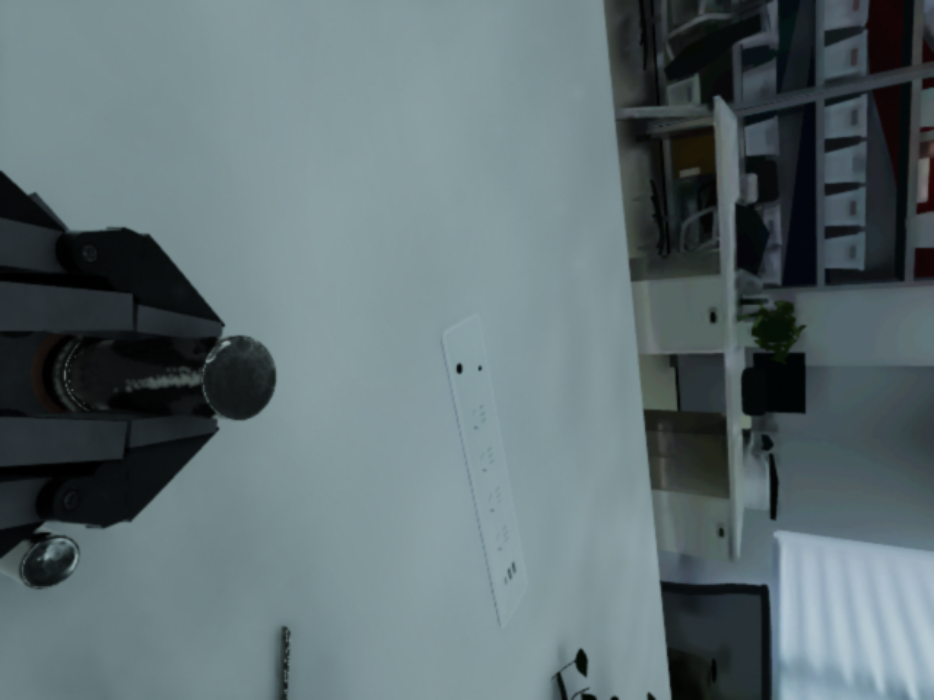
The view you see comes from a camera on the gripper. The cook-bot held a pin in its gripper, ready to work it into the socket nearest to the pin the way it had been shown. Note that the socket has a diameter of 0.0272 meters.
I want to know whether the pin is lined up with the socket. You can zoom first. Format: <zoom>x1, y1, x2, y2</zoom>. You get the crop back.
<zoom>0, 190, 340, 530</zoom>
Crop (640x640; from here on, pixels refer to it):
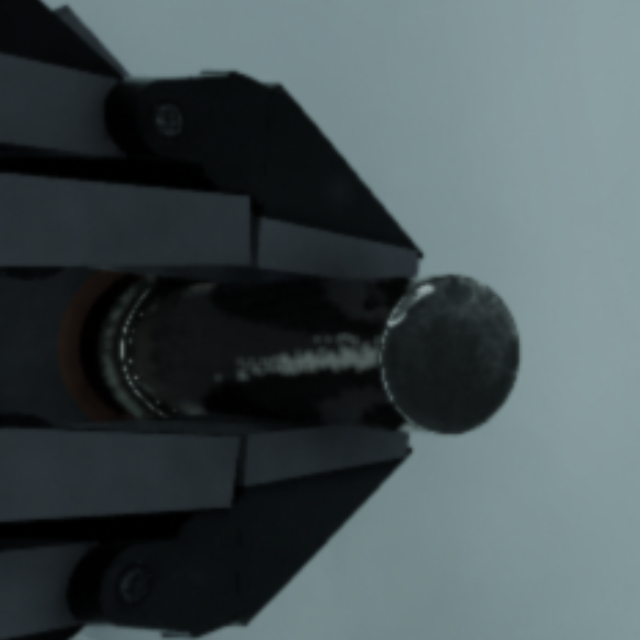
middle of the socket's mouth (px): [180, 344]
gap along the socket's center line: 9.1 mm
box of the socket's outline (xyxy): [79, 261, 268, 428]
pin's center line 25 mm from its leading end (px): [279, 350]
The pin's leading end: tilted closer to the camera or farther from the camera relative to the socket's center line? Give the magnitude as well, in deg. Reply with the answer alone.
1 degree closer
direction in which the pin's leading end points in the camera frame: [-0.86, 0.01, 0.51]
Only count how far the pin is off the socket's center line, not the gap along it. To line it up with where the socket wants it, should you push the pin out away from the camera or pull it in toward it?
Push out
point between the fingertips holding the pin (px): [324, 350]
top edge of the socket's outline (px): [186, 261]
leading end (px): [192, 347]
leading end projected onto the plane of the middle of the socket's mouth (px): [165, 346]
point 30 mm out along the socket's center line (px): [278, 347]
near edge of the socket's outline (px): [79, 342]
